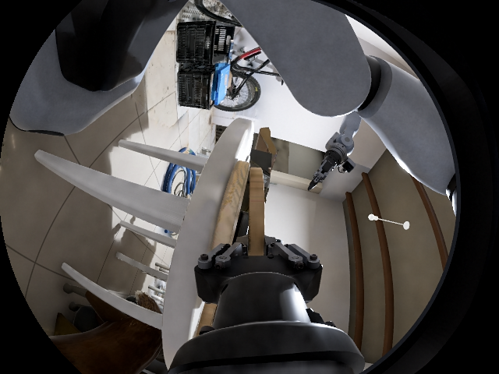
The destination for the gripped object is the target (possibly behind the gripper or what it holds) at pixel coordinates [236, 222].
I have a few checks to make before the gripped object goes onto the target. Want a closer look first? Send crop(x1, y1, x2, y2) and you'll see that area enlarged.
crop(140, 120, 330, 310)
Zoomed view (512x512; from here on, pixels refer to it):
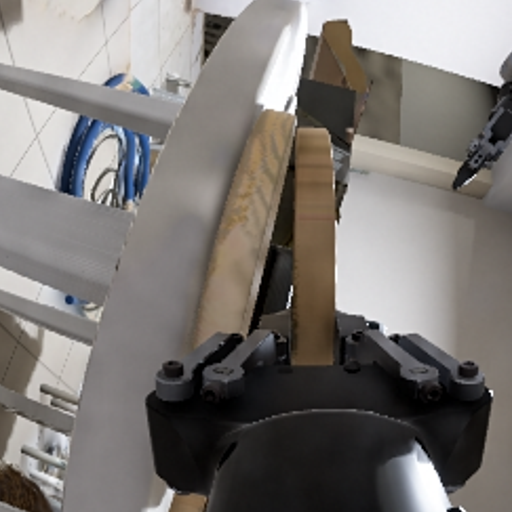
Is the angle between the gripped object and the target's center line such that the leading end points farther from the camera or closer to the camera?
farther
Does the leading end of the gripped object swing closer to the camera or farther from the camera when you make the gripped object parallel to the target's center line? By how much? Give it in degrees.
closer, 3°
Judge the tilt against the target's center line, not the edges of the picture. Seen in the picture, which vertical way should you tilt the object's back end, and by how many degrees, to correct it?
Down, 12°
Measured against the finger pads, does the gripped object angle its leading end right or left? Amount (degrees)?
left, 90°
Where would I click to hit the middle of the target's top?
(259, 275)
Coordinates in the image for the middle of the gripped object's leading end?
(293, 286)
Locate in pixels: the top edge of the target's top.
(296, 124)
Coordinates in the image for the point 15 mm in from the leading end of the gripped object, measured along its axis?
(316, 286)
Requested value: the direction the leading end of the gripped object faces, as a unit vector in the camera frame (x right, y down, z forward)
[-1.00, -0.02, 0.01]
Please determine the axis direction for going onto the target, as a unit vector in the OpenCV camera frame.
[-0.97, -0.23, -0.01]
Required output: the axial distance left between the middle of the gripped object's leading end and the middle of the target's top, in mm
22.8 mm
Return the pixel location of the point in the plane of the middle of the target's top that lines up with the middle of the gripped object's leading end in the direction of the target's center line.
(259, 278)
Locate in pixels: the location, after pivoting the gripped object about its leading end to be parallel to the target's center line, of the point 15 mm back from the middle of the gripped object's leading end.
(315, 291)
